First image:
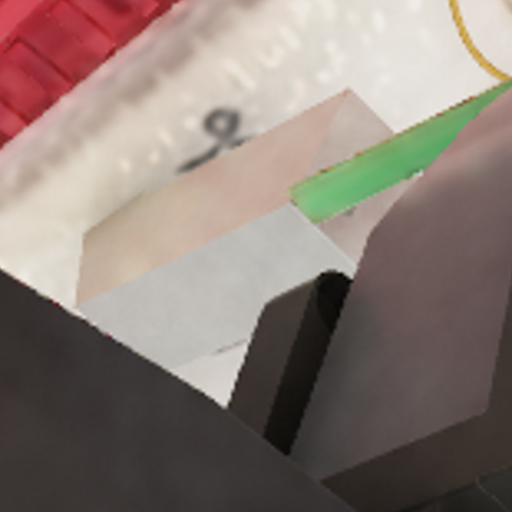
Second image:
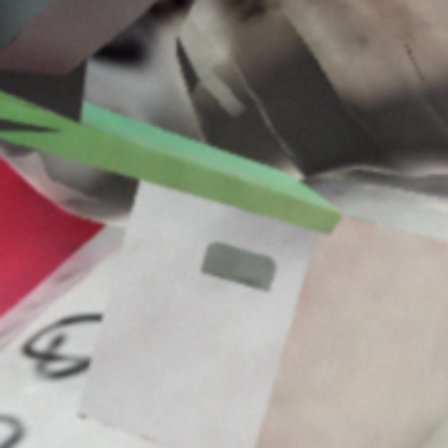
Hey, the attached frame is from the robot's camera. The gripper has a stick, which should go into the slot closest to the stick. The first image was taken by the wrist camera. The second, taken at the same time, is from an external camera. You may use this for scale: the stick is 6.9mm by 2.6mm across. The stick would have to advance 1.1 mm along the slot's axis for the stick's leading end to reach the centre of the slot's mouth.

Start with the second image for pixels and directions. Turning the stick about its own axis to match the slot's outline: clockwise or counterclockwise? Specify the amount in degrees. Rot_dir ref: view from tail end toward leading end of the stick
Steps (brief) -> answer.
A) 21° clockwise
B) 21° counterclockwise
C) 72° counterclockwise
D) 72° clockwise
Across its leading end, its midline runs from (305, 217) to (321, 195)
Matched to the slot, that would run from (309, 219) to (317, 193)
So it's rolled about 21° clockwise
=> B
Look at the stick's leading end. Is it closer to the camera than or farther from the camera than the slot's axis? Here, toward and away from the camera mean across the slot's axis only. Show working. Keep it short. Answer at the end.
The second image: leading end at (313, 206), slot at (239, 265)
The first image: leading end at (297, 205), slot at (337, 197)
Let g be the gap along the axis, d the offset away from the second image's camera, and s the offset downward in the second image
s ≈ -7.2 mm
In the second image it looks -6.3 mm out along the axis: 0.34 g + 0.94 d + 0.05 s = -6.3
In the first image it looks -6.0 mm out along the axis: 0.72 g + 0.39 d + 0.58 s = -6.0
Solving: g = 1.1 mm, d = -6.7 mm
=> closer
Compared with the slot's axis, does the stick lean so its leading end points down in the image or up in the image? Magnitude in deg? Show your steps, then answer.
Leading end at (313, 206)
50 mm back along its center line: (122, 144)
If it were straight, that would be at (112, 153)
The difference has a component of 10.6 px up in the image
At about 13.64 px/mm, that's 10.6 / 13.64 = 0.8 mm
Its tail end leans asin(0.8 / 50) = 1° that way, so its leading end points down in the image
=> 1° down
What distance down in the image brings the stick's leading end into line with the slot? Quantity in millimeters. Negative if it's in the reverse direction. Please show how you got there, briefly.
Leading end at (313, 206), slot at (239, 265)
Gap along the axis ≈ 1.1 mm
Pushed straight in, it lands at (316, 206)
Its miss has a component of 73.2 px up in the image
Scale that way ≈ 10.19 px/mm
Offset = 73.2 / 10.19 = 7.2 mm
=> +7.2
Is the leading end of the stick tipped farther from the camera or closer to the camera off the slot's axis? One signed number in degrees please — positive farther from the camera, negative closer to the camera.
+1
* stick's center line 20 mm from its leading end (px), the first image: (384, 163)
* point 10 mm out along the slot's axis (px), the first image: (379, 177)
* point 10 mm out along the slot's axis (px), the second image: (204, 260)
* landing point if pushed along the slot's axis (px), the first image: (293, 207)
